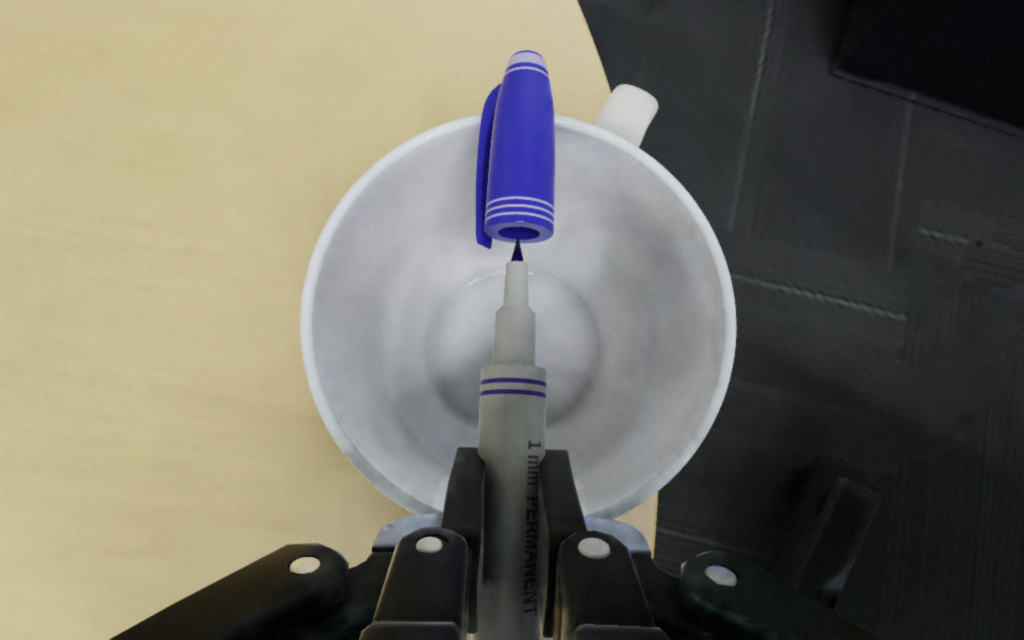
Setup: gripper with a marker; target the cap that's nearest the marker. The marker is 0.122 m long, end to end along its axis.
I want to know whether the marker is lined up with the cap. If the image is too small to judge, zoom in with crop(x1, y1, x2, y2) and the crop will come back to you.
crop(430, 210, 600, 380)
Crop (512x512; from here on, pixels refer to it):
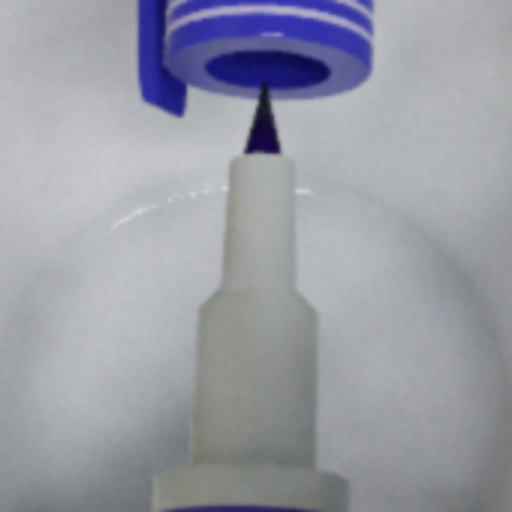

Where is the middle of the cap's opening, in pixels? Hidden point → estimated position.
(267, 70)

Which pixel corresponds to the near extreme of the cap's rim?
(268, 50)

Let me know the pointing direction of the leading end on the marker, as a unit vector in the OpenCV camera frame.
[0.03, -0.97, 0.25]

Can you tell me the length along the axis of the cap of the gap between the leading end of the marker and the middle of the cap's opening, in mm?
1.5

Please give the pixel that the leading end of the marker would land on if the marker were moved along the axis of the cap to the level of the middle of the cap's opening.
(265, 59)

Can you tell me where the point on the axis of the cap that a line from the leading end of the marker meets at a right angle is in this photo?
(267, 87)

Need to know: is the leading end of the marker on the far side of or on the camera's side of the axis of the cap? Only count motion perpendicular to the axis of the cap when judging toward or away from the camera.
Camera's side

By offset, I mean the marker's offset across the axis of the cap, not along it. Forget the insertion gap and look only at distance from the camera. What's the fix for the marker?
Move it away from the camera.

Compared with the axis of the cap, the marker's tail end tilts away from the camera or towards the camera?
Towards

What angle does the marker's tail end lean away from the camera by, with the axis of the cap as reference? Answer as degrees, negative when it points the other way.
-5

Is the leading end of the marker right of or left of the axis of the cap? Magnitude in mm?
0.2 mm left

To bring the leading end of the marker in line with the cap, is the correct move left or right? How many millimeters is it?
0.2 mm right
